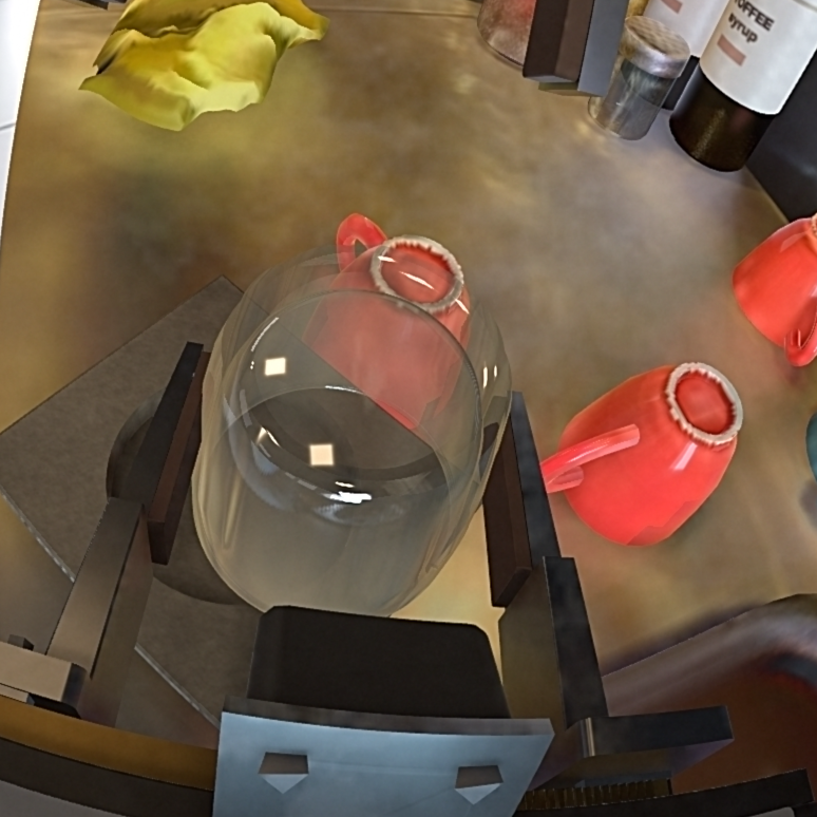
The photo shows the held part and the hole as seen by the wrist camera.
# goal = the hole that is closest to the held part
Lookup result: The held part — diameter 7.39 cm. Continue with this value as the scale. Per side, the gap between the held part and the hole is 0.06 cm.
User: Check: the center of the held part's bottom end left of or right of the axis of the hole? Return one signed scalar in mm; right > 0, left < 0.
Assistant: 27
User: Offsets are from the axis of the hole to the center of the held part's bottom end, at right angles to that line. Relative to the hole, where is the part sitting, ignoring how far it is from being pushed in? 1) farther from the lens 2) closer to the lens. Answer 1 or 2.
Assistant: 2
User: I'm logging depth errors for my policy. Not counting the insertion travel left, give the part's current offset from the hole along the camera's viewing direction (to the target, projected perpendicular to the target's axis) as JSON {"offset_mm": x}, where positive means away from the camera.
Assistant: {"offset_mm": -3}
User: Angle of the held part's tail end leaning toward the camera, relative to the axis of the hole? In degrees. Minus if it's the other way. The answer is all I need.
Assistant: 2.7
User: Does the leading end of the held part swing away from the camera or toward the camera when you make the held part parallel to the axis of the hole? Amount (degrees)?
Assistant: Toward, 2.7°
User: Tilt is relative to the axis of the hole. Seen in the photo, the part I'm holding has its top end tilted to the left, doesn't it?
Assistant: Yes
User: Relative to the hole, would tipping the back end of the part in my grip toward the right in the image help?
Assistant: Yes
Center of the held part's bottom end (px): (327, 499)
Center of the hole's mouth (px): (234, 480)
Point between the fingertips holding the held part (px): (351, 398)
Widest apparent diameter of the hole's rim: 256 px
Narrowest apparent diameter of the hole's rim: 232 px
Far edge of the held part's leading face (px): (349, 386)
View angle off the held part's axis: 19.4°
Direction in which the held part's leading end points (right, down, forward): [-0.14, 0.64, 0.75]
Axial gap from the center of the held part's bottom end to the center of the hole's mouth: 10 mm
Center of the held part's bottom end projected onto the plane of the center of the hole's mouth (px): (322, 511)
